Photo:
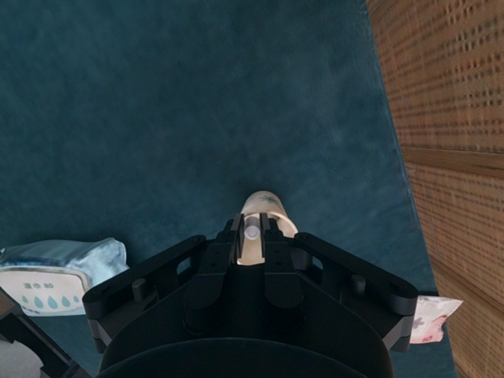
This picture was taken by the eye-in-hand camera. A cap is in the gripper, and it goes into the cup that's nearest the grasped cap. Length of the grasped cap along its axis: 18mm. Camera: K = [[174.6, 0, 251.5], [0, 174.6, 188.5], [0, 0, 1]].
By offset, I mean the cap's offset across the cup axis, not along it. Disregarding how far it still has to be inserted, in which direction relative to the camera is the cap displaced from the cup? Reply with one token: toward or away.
toward

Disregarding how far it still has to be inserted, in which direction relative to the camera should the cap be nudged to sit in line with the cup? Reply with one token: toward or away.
away

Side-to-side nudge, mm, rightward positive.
10.6 mm

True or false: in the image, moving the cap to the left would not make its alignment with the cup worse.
False

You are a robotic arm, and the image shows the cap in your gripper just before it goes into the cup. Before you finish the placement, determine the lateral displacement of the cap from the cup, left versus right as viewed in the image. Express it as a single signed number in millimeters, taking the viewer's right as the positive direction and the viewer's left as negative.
-10.6 mm
